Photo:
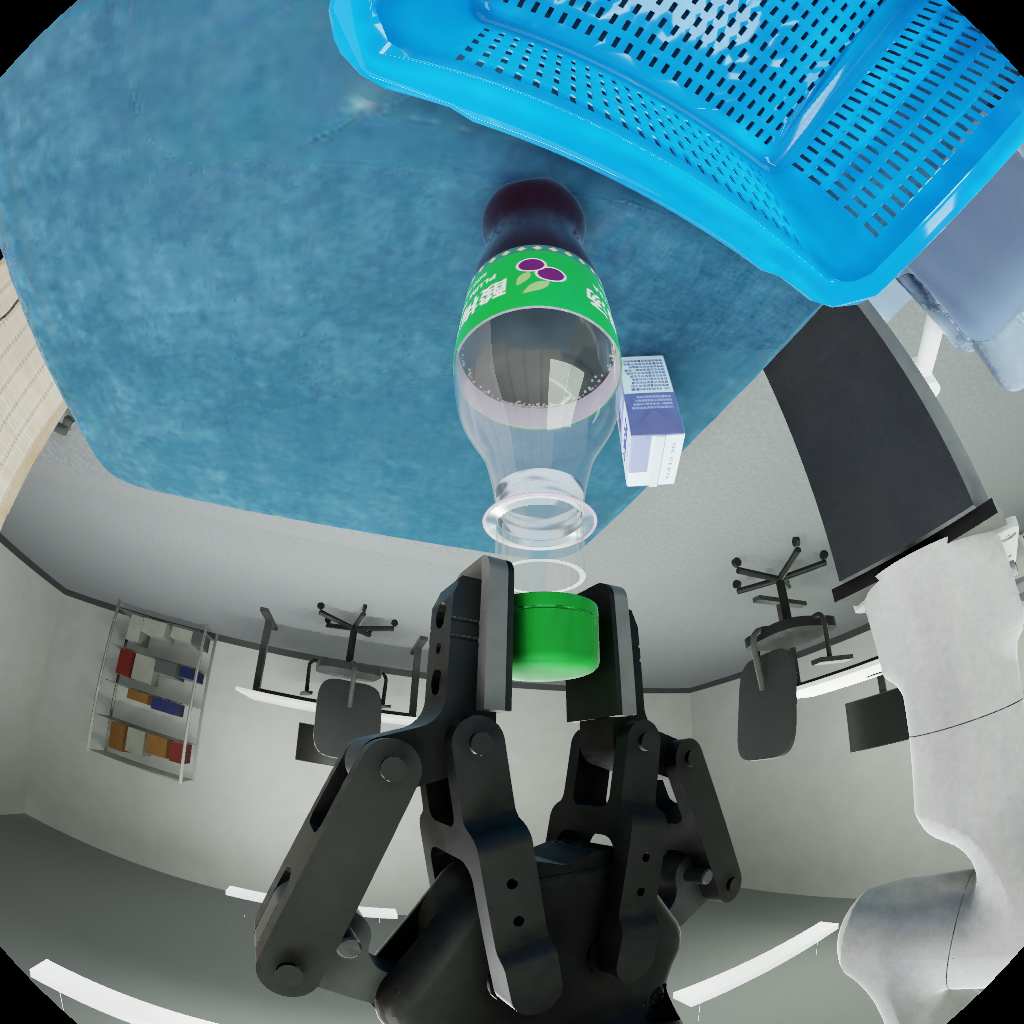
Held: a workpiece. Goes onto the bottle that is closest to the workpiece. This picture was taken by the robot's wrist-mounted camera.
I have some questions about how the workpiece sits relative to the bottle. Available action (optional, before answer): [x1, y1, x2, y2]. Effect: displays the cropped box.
[460, 530, 640, 710]
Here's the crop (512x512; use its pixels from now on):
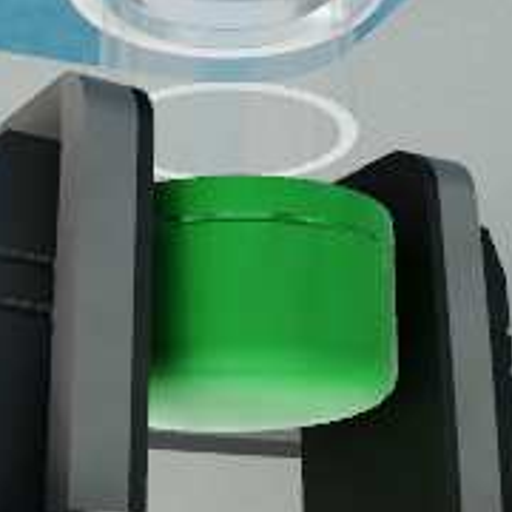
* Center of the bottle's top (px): x=227, y=137
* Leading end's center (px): x=230, y=230
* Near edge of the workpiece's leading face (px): x=231, y=173
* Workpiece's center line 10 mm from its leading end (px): x=232, y=332
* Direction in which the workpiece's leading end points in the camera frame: [0.01, -0.86, 0.51]
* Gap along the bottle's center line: 8.5 mm
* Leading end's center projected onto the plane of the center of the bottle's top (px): x=230, y=147
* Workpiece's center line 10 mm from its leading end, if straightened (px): x=230, y=332
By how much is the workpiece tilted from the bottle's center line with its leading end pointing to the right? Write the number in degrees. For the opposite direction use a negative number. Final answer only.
-1
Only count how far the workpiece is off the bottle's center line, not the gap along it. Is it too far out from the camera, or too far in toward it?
Too far out from the camera, 2.8 mm.
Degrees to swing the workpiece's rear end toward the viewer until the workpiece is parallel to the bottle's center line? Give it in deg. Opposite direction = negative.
0
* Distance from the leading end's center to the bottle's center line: 2.8 mm
